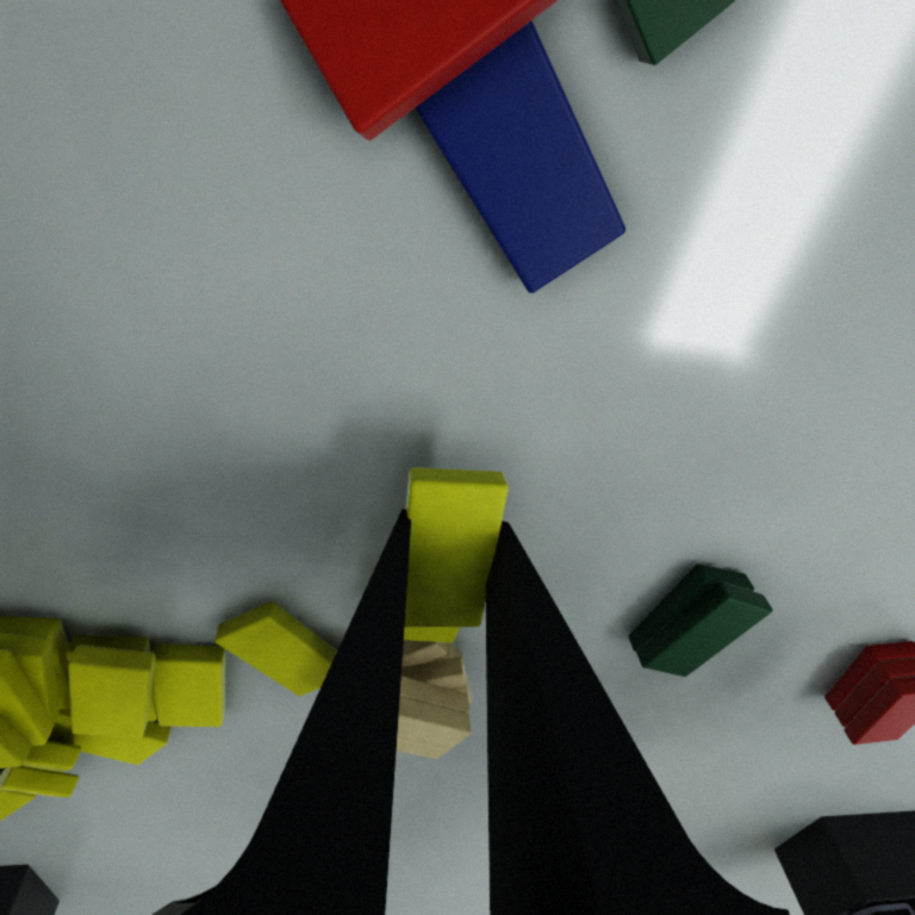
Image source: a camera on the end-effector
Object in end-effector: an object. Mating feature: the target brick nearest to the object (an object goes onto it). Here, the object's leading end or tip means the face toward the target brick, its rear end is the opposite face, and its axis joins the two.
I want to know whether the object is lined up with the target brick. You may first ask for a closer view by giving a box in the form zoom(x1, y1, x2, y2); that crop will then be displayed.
zoom(230, 190, 760, 720)
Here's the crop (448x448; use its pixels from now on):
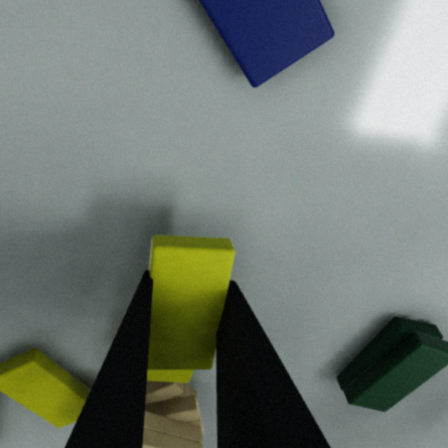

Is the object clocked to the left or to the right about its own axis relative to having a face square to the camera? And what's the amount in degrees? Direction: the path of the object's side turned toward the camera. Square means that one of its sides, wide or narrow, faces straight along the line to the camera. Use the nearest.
15° right

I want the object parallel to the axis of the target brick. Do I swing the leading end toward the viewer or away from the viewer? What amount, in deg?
10° toward

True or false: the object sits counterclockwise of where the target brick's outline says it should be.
True.

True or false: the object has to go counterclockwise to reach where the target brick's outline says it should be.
False.

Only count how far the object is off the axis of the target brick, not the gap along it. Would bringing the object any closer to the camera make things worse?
Yes

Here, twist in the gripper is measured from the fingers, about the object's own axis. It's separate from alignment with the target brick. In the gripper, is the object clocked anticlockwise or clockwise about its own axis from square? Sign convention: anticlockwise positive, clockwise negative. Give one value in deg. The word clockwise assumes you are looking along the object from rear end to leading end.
6

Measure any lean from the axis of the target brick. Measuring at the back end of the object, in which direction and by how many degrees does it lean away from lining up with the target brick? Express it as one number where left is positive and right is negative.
-2°

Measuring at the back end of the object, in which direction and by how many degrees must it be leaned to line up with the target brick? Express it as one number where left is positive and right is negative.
+2°

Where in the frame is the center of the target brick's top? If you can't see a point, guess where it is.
(174, 346)

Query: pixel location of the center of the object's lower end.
(182, 299)

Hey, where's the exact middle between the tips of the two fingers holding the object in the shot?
(186, 281)

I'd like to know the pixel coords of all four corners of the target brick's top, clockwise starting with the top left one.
(156, 300), (224, 306), (189, 384), (130, 381)

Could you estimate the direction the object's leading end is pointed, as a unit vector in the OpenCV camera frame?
[-0.13, -0.49, 0.86]

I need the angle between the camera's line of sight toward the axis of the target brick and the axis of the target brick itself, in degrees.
53

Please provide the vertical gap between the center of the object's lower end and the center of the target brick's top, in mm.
5.7

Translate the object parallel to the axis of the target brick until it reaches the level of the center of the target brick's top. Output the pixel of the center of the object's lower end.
(181, 284)

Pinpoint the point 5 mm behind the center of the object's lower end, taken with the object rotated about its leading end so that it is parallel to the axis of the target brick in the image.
(184, 312)
